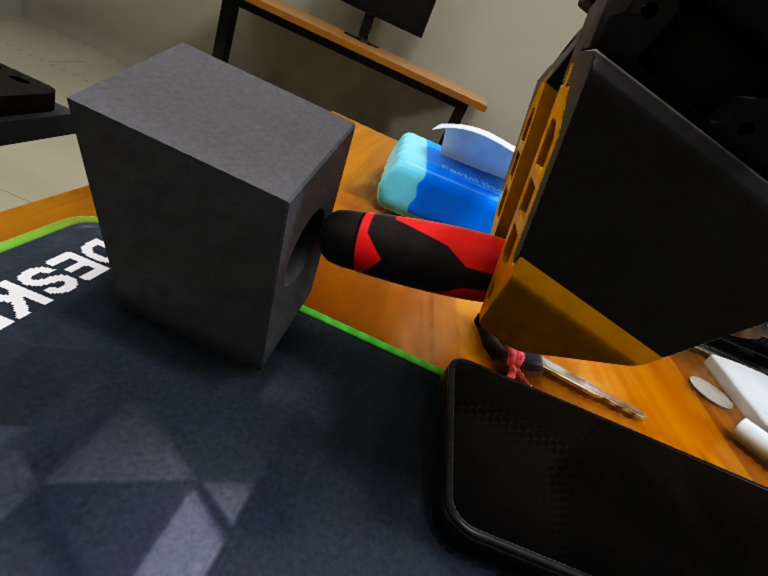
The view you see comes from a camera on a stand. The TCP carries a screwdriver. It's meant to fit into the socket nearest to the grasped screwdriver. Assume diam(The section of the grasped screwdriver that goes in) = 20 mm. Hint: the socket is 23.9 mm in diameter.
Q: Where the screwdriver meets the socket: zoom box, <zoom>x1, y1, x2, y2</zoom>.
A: <zoom>240, 70, 570, 400</zoom>
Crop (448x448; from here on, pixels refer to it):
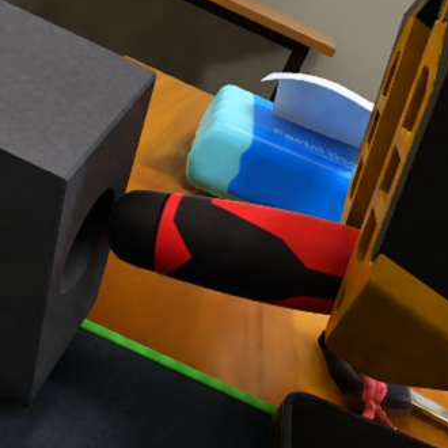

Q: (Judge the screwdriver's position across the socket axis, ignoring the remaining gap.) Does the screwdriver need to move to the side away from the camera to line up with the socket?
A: No

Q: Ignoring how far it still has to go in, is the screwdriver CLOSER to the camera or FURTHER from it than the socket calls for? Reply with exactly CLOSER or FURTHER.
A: FURTHER

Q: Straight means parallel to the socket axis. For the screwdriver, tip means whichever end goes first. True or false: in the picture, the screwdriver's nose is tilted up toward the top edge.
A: False

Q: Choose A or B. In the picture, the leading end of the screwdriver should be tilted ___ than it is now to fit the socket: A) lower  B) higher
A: B

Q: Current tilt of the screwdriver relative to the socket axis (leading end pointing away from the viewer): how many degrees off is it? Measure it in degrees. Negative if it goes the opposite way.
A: 8

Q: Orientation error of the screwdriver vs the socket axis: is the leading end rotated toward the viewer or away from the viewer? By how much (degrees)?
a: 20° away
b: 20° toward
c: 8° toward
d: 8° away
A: d

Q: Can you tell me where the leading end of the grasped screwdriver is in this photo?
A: (111, 221)

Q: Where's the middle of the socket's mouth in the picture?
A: (88, 240)

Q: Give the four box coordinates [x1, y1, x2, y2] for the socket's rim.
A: [60, 187, 114, 292]

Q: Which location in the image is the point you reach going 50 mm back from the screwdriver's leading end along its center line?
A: (335, 271)

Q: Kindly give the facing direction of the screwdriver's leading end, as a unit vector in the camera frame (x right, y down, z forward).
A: [-0.96, -0.23, 0.14]

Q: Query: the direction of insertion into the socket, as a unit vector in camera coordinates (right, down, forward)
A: [-0.90, -0.43, 0.01]

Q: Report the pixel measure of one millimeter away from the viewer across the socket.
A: 1.0

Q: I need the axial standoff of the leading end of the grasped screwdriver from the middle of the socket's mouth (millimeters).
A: 0.9 mm

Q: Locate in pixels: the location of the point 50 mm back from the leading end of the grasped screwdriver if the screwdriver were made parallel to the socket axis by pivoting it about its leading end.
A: (315, 317)

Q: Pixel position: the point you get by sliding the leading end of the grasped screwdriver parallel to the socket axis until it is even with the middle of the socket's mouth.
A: (107, 219)
